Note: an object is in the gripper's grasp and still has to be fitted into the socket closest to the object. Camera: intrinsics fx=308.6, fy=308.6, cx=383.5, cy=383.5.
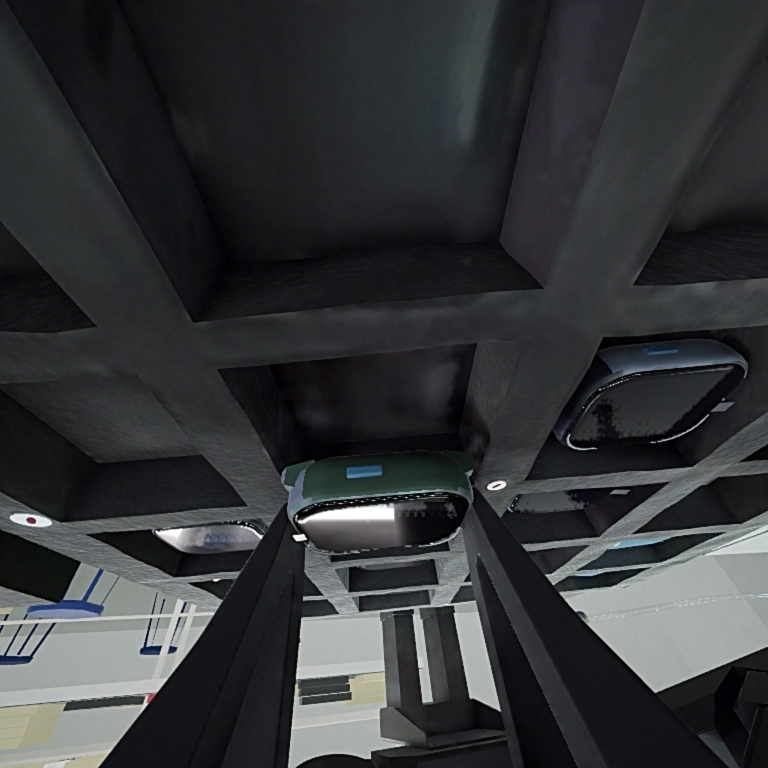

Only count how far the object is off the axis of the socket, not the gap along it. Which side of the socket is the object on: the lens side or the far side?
the far side
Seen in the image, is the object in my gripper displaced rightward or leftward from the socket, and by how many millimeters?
Leftward, 1.0 mm
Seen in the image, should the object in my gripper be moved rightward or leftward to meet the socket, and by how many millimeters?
Rightward, 1.0 mm
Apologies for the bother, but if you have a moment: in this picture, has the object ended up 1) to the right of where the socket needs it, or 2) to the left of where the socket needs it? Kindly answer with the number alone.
2
